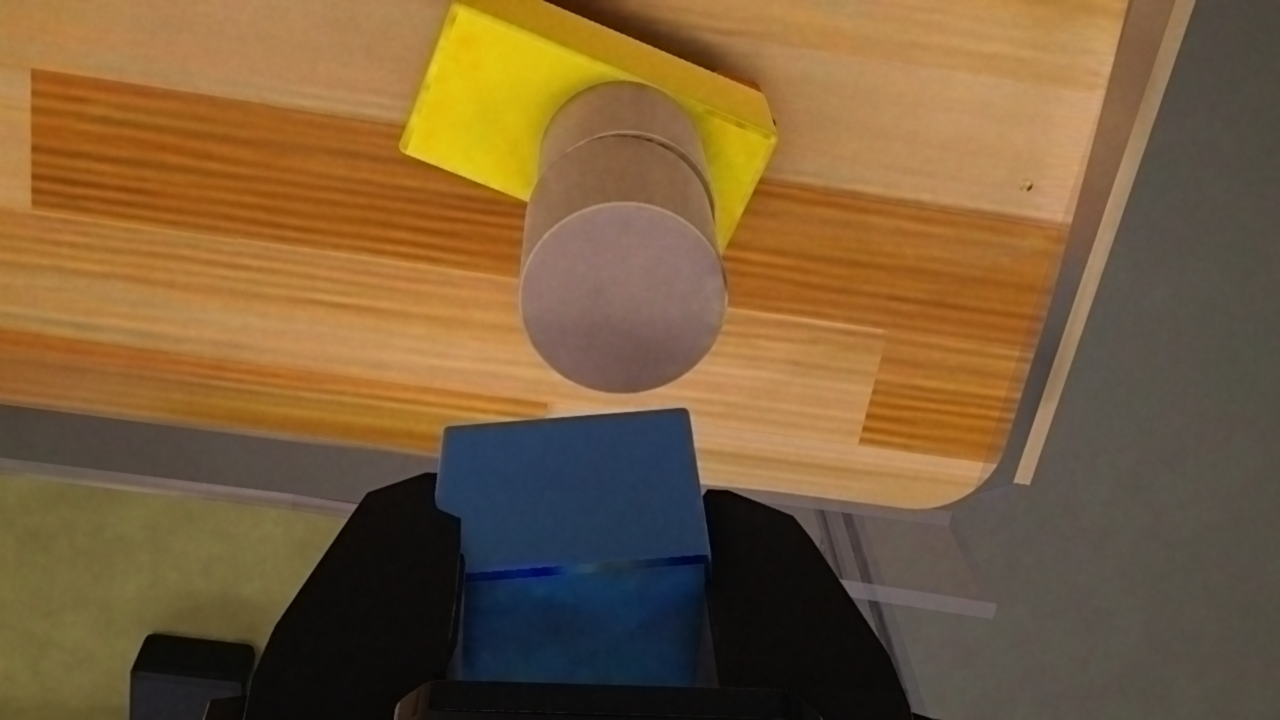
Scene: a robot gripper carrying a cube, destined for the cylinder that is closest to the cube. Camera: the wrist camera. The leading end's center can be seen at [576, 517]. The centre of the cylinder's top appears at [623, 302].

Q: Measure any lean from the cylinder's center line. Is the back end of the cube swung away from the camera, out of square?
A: Yes
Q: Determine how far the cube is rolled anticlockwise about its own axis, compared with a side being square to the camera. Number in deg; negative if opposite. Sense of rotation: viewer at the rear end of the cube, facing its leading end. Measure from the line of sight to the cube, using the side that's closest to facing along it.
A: 4.5
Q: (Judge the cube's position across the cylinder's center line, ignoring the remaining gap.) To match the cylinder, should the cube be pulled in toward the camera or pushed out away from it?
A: Pulled in
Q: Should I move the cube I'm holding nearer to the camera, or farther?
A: I should move it nearer.
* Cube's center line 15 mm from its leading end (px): [576, 596]
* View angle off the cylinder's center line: 23.3°
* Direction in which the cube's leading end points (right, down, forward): [-0.04, -0.51, 0.86]
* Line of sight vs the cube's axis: 36.4°
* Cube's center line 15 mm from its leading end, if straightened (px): [575, 587]
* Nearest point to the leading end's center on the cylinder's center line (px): [630, 413]
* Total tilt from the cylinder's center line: 4.9°
